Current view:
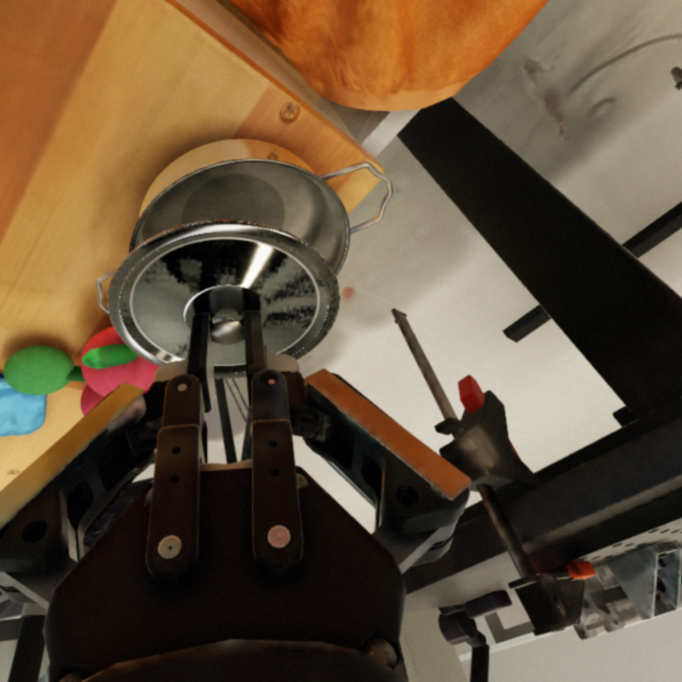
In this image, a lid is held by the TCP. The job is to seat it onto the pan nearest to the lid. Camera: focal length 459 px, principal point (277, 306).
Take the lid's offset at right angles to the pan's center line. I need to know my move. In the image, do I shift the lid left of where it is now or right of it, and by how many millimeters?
Right of it, 12.5 mm
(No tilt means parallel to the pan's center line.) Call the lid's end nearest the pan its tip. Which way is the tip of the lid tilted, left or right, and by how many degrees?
Right, 7 degrees
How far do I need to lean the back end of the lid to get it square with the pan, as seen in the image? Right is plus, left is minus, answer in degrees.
7°
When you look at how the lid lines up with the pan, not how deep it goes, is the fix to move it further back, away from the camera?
No
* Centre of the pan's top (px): (244, 260)
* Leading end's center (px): (226, 309)
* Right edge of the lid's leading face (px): (338, 294)
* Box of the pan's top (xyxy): [129, 158, 350, 332]
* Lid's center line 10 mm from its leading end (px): (227, 326)
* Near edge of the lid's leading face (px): (203, 218)
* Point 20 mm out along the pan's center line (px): (252, 291)
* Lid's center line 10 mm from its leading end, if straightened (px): (230, 326)
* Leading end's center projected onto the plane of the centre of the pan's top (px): (221, 281)
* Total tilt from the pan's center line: 7°
